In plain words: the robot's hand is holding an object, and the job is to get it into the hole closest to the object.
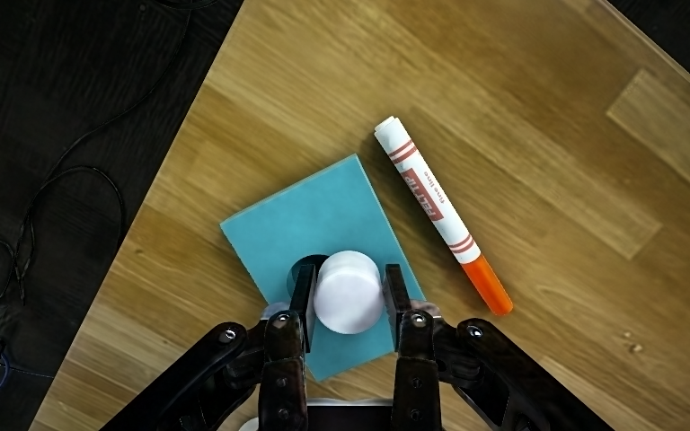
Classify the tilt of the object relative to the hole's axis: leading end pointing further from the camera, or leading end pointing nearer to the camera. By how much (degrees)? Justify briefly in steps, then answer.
Leading end at x=348, y=279
20 mm back along its center line: x=348, y=298
If it were straight, that would be at x=349, y=298
The difference has a component of 0.2 px nearer to the camera
At about 1.84 px/mm, that's 0.2 / 1.84 = 0.1 mm
Its tail end leans asin(0.1 / 20) = 0° that way
Answer: 0°

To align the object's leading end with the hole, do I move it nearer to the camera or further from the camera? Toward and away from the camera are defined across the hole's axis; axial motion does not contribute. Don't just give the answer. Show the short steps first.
Leading end at x=348, y=279, hole at x=319, y=284
Gap along the axis ≈ 1.1 mm
Pushed straight in, it lands at x=348, y=278
Its miss has a component of 8.9 px nearer to the camera
Scale that way ≈ 1.63 px/mm
Offset = 8.9 / 1.63 = 5.5 mm
Answer: Further

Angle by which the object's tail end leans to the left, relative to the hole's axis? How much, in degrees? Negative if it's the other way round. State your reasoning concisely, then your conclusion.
Leading end at x=348, y=279
20 mm back along its center line: x=348, y=298
If it were straight, that would be at x=349, y=298
The difference has a component of 0.3 px to the left
At about 2.05 px/mm, that's 0.3 / 2.05 = 0.1 mm
Its tail end leans asin(0.1 / 20) = 0° that way
Answer: 0

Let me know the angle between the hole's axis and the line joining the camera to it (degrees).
28

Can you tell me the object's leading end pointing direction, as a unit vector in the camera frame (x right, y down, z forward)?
[0.02, -0.25, 0.97]

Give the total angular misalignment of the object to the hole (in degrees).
1
